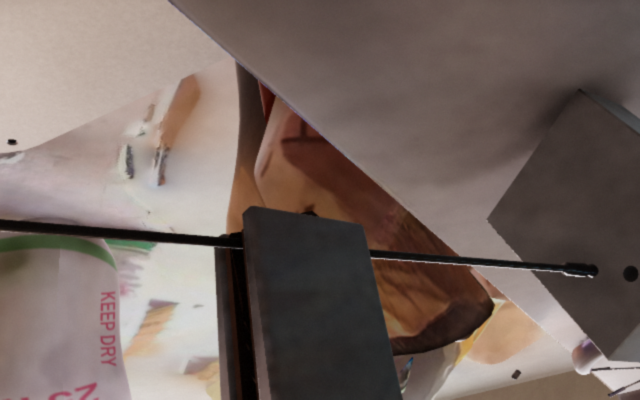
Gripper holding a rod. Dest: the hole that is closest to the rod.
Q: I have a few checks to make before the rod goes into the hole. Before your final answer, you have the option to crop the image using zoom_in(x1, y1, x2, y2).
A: zoom_in(470, 170, 640, 340)
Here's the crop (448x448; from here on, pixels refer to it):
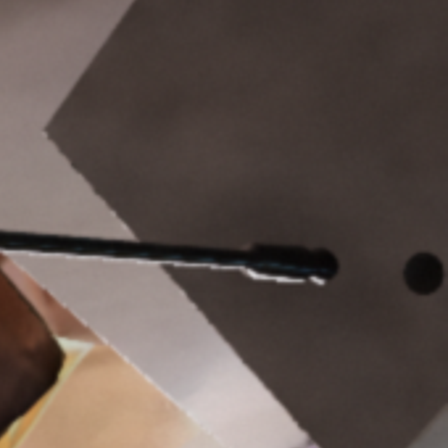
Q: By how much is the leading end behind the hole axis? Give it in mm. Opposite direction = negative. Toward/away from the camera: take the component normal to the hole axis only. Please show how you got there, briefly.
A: Leading end at [329, 265], hole at [423, 273]
Gap along the axis ≈ 6.2 mm
Pushed straight in, it lands at [363, 271]
Its miss has a component of 59.9 px away from the viewer
Scale that way ≈ 8.44 px/mm
Offset = 59.9 / 8.44 = 7.1 mm
=> 7.1
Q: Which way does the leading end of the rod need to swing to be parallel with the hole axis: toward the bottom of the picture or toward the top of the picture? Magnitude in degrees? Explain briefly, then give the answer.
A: Leading end at [329, 265]
30 mm back along its center line: [147, 251]
If it were straight, that would be at [147, 233]
The difference has a component of 17.8 px toward the bottom of the picture
At about 10.05 px/mm, that's 17.8 / 10.05 = 1.8 mm
Its rear end leans asin(1.8 / 30) = 3° that way, so its leading end points toward the top of the picture
=> 3° down
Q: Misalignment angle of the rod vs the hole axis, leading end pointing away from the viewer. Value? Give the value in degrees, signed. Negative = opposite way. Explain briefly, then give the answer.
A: If it were straight, the rod would be seen about 35° from end-on
It's seen about 34° from end-on
Its rear end leans 35 - 34 = 1° toward the viewer, so its leading end points away from the viewer
=> 1
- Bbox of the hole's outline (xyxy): [403, 252, 443, 295]
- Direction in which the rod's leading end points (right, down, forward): [0.82, 0.10, 0.56]
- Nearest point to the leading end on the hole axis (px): [389, 267]
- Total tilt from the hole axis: 3°
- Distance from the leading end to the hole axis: 7.2 mm
